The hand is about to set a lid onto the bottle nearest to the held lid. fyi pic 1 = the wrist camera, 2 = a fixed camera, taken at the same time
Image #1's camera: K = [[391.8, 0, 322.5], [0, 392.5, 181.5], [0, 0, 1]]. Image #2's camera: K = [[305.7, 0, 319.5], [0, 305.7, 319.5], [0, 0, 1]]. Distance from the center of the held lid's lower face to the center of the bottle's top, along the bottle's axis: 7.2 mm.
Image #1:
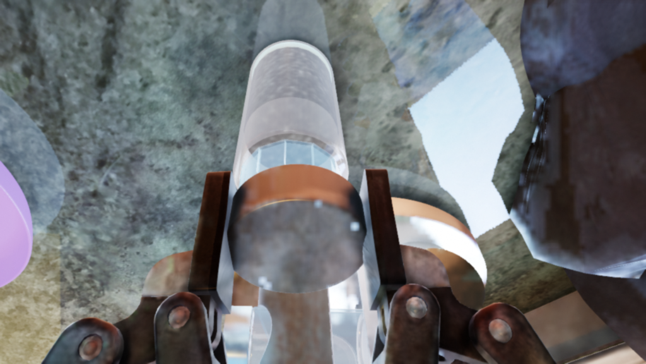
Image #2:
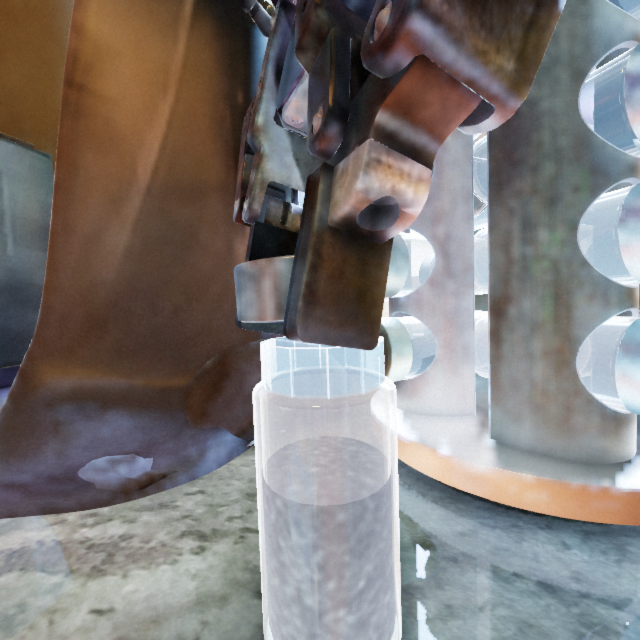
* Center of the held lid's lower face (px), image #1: (297, 215)
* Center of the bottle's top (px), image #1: (291, 204)
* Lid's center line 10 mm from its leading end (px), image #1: (297, 238)
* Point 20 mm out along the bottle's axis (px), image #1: (290, 251)
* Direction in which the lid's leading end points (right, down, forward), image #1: [-0.06, -0.65, 0.76]
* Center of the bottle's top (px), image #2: (322, 339)
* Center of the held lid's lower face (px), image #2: (311, 315)
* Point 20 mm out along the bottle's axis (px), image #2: (319, 272)
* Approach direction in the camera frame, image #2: [0.04, 1.00, 0.05]
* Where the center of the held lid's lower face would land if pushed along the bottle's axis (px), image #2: (312, 339)
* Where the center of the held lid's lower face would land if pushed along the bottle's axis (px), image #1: (297, 199)

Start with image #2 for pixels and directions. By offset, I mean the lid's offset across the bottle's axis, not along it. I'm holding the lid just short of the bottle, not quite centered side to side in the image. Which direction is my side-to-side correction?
Rightward.

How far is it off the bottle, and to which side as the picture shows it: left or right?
3.1 mm to the left

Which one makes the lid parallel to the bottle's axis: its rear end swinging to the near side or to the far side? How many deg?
1 deg to the far side

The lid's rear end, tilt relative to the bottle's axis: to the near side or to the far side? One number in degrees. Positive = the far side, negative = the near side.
-1

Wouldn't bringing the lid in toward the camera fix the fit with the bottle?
Yes

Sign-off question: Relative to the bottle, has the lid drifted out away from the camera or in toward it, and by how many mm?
Out away from the camera, 0.8 mm

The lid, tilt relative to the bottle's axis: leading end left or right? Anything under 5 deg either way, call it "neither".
neither

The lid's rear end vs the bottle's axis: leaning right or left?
Left

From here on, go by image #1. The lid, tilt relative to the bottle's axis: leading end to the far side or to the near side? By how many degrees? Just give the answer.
2 deg to the far side

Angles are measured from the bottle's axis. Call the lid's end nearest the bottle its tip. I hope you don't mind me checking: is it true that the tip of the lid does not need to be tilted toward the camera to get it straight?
No
